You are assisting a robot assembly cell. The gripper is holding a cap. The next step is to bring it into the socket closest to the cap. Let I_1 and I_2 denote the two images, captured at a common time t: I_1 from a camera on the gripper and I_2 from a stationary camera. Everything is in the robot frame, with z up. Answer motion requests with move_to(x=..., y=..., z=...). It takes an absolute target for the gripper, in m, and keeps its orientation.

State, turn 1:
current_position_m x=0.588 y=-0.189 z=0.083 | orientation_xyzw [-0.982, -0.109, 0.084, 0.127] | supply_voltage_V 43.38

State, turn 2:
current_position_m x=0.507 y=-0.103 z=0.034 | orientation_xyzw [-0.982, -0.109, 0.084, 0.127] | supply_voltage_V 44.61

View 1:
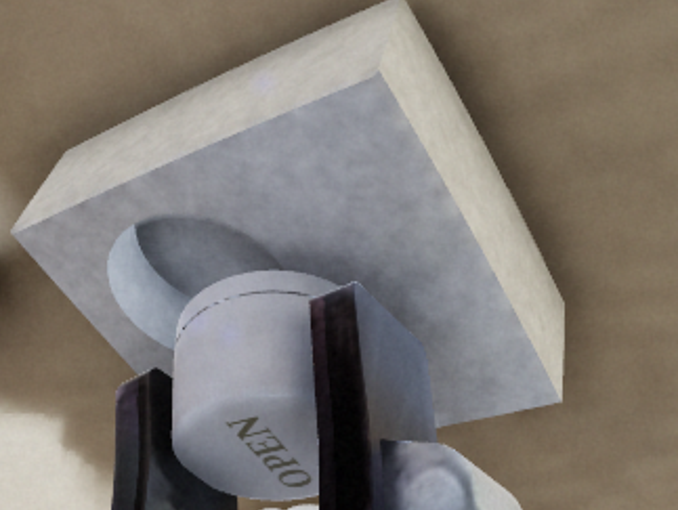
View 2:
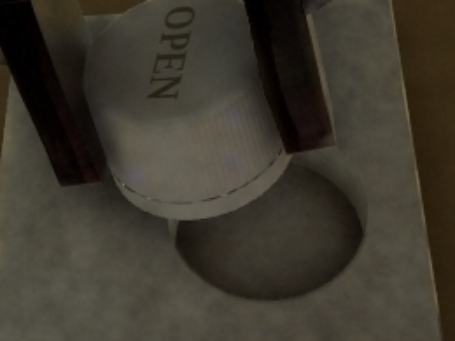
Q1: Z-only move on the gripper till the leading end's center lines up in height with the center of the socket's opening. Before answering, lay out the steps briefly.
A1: Now at x=0.507 y=-0.103 z=0.034
Move by x=0.000 y=0.000 z=-0.004
x: 0.507 + 0.000 = 0.507
y: -0.103 + 0.000 = -0.103
z: 0.034 - 0.004 = 0.030
Final answer: move_to(x=0.507, y=-0.103, z=0.030)
